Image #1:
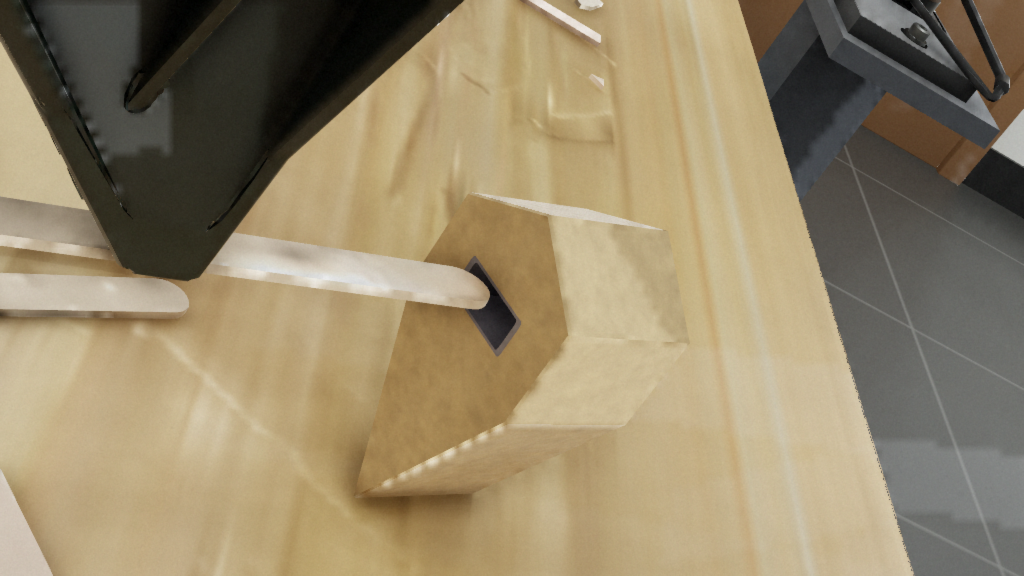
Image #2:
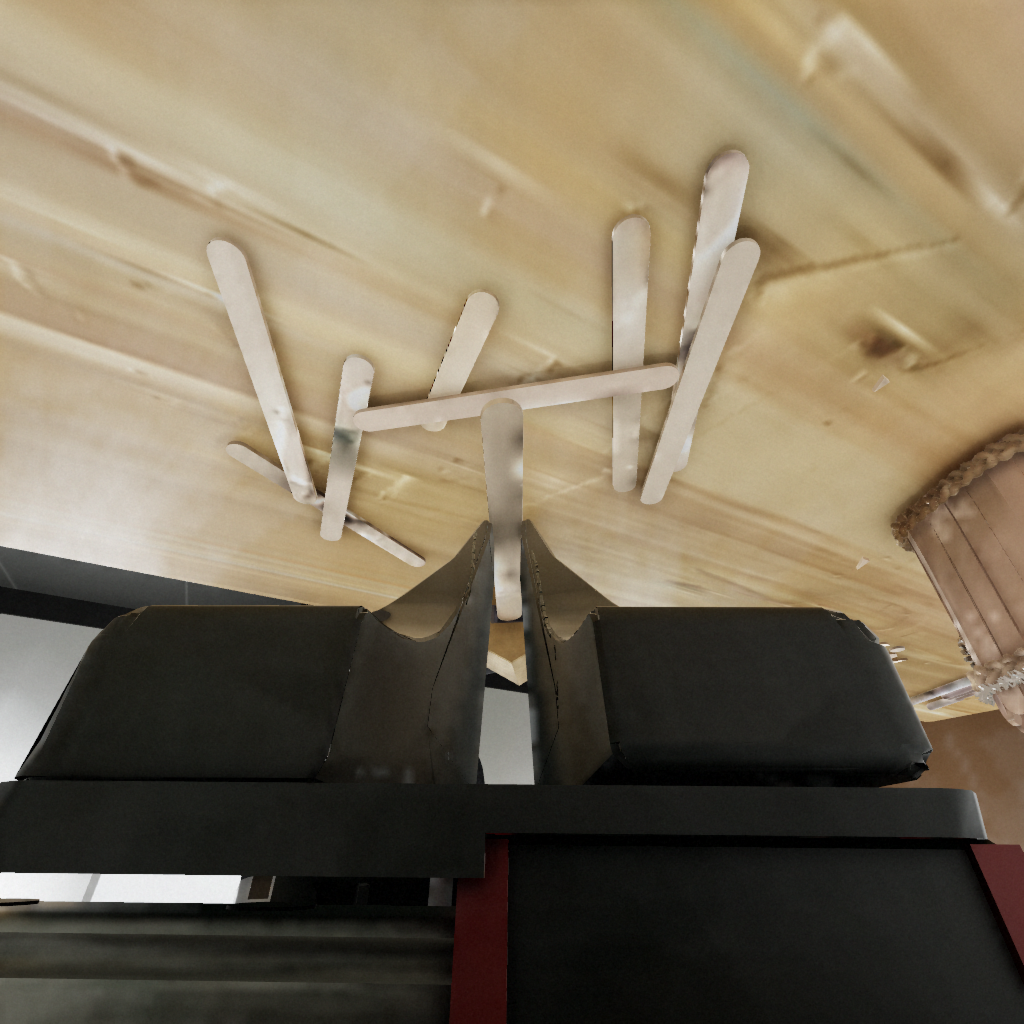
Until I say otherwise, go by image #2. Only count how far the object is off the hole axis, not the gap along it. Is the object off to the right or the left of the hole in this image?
The left

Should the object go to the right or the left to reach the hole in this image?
The right

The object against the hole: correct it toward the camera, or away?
away

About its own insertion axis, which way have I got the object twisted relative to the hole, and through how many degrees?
Counterclockwise, through 5.5 degrees.

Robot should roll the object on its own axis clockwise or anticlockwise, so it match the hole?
clockwise

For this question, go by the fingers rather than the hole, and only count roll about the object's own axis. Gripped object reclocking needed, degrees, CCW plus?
-5.7°

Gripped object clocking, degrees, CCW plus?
+5.7°

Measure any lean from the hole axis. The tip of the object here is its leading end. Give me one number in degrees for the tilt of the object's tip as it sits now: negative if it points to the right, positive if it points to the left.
+6.0°

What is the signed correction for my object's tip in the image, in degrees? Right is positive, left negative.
6.0°

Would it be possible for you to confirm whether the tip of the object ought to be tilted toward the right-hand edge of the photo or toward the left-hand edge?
It ought to be tilted toward the right-hand edge.
